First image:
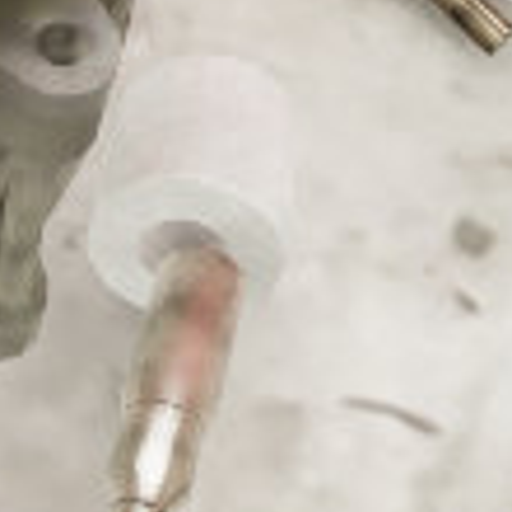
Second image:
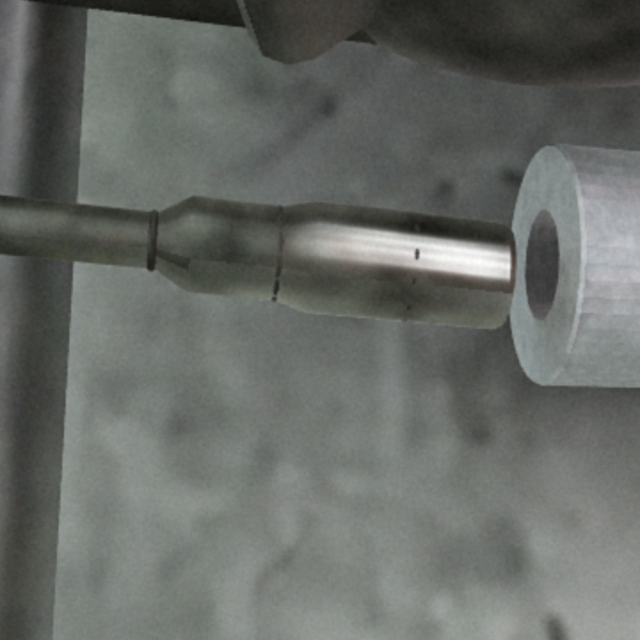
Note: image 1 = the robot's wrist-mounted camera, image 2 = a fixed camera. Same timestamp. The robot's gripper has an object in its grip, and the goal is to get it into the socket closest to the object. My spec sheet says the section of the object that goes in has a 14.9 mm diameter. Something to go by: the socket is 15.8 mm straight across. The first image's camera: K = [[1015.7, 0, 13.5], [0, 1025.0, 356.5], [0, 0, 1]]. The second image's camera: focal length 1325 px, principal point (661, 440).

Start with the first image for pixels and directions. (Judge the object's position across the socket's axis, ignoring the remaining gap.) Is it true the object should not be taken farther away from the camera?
No
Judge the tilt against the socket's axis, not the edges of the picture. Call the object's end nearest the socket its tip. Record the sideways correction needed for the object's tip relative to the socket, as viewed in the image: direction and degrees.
Left, 4°
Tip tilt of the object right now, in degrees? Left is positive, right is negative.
-4°
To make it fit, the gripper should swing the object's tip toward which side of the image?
Left
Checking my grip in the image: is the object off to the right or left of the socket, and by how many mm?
Right, 4 mm
